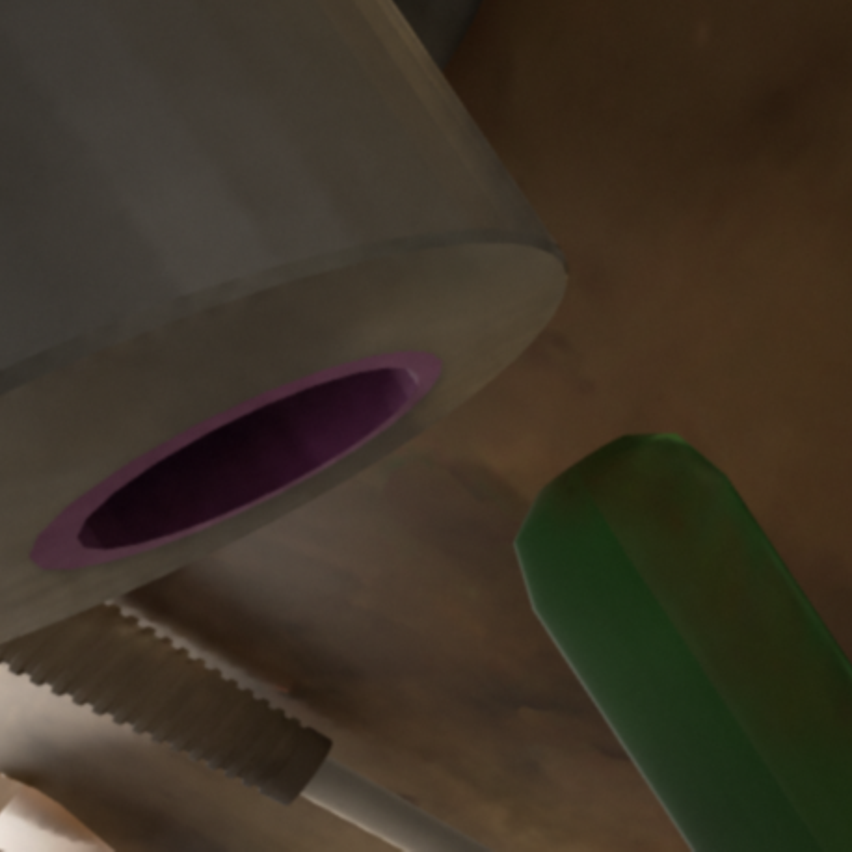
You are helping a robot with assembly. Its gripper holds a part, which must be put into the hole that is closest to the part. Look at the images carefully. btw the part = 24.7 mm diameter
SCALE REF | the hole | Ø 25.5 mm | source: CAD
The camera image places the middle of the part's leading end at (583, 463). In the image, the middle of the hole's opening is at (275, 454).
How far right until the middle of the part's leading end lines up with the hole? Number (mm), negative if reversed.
-22.1
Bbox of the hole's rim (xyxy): [76, 367, 417, 549]

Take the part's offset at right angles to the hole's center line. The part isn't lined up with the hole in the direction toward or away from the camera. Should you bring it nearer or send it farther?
Nearer

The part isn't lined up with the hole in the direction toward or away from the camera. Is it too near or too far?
Too far
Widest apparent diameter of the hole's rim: 378 px
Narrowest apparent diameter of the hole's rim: 82 px
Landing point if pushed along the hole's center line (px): (507, 351)

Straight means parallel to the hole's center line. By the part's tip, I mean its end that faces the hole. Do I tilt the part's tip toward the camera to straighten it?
Yes.

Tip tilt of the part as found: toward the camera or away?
As found, the tip is tilted 4° away from the camera.

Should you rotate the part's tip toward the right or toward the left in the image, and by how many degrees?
Toward the left, 2°

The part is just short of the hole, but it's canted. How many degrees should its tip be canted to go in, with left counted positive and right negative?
+2°
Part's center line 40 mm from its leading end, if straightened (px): (787, 762)
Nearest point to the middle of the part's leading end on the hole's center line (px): (378, 603)
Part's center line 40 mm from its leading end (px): (789, 782)
